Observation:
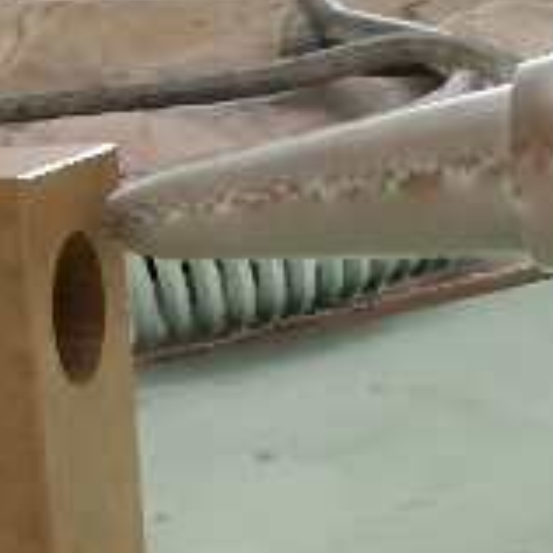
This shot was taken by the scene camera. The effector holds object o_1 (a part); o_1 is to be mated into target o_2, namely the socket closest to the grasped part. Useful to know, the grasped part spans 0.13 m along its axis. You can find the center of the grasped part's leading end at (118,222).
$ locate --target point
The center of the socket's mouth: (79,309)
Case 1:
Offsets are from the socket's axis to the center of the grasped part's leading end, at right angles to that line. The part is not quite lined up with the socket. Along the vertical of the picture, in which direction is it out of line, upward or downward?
Upward
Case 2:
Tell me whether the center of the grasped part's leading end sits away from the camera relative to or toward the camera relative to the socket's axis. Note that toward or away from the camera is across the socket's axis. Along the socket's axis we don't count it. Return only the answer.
away
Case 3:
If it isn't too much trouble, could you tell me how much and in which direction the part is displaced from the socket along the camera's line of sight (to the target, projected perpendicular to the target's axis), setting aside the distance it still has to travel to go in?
6.1 mm away from the camera
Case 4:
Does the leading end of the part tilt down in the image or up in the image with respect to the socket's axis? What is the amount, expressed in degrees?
down, 5 deg
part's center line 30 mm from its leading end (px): (468,174)
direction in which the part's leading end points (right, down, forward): [-0.94, 0.12, 0.32]
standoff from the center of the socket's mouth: 1.5 mm
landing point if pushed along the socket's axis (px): (100,222)
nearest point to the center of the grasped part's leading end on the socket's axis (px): (97,309)
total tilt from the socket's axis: 6 deg
